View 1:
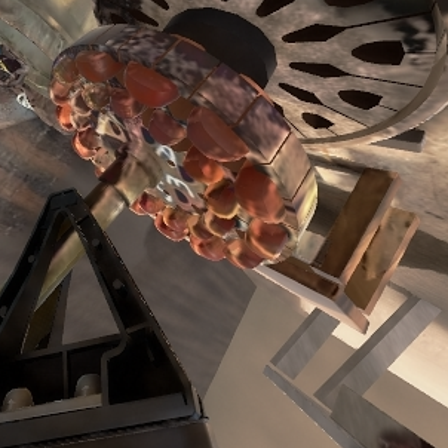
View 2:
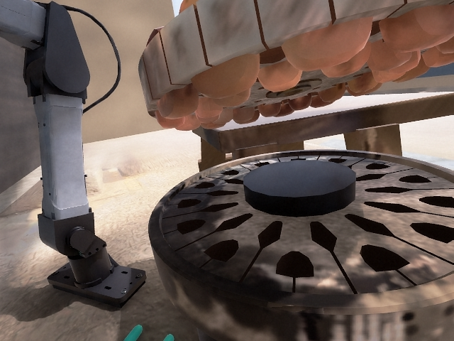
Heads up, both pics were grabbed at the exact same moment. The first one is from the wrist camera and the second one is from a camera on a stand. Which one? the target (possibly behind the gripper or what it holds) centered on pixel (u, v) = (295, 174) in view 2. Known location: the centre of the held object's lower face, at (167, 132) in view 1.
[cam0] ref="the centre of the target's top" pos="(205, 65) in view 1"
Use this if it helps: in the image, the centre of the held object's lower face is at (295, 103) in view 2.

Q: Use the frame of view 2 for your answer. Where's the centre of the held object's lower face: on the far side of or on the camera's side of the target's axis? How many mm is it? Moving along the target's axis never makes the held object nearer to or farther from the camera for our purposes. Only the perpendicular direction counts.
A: 10.8 mm to the camera's side
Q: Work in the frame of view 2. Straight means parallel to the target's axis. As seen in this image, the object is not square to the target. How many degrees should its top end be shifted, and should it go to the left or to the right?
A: 7 degrees, to the right
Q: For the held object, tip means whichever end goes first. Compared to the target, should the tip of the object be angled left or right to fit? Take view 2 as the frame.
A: Left.
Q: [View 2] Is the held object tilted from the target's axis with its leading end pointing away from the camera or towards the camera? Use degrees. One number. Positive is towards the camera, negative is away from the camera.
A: 11
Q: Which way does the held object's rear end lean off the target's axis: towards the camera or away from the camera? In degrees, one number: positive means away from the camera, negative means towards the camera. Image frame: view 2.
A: 11
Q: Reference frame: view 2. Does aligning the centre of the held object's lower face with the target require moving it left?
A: Yes
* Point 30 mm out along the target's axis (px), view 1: (176, 109)
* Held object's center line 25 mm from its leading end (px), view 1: (138, 164)
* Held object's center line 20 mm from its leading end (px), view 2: (287, 59)
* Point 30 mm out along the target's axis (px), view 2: (292, 120)
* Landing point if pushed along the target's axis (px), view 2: (299, 181)
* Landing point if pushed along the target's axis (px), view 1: (203, 77)
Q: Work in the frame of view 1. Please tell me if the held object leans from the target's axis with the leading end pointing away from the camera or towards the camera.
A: Away
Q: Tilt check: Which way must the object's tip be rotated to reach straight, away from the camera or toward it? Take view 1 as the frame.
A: The tip must be rotated 10° toward the camera.
